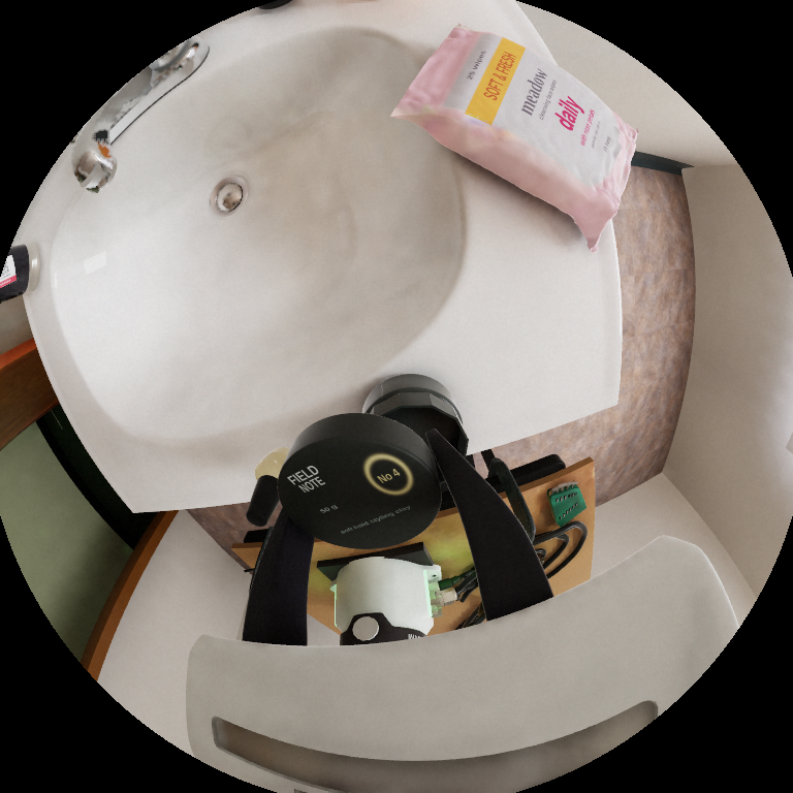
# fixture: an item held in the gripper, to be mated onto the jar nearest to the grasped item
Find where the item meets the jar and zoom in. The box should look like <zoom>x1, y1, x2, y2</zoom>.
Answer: <zoom>160, 290, 550, 680</zoom>
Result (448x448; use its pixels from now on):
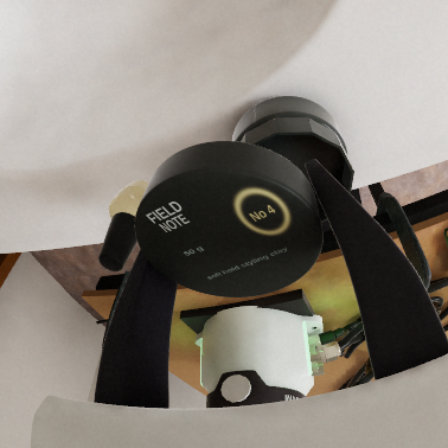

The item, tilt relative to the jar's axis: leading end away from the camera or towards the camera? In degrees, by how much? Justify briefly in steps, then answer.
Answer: If it were straight, the item would be seen about 43° from end-on
It's seen about 43° from end-on
Its rear end leans 43 - 43 = 0°
Answer: 0°

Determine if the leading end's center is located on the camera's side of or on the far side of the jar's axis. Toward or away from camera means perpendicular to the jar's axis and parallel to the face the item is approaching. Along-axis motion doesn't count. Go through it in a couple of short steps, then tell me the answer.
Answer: Leading end at (230, 213), jar at (291, 187)
Gap along the axis ≈ 29.9 mm
Pushed straight on, it lands at (234, 173)
Its miss has a component of 15.1 px towards the camera
Scale that way ≈ 1.58 px/mm
Offset = 15.1 / 1.58 = 9.6 mm
Answer: camera's side

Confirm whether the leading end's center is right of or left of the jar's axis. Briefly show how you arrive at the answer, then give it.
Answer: Leading end at (230, 213), jar at (291, 187)
Gap along the axis ≈ 29.9 mm
Pushed straight on, it lands at (234, 173)
Its miss has a component of 56.4 px left
Scale that way ≈ 1.98 px/mm
Offset = 56.4 / 1.98 = 28.5 mm
Answer: left

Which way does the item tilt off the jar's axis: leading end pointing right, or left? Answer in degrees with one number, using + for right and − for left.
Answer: 0
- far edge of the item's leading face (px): (236, 266)
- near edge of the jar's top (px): (293, 131)
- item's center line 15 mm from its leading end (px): (228, 239)
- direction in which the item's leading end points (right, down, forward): [-0.03, -0.45, 0.89]
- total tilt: 0°
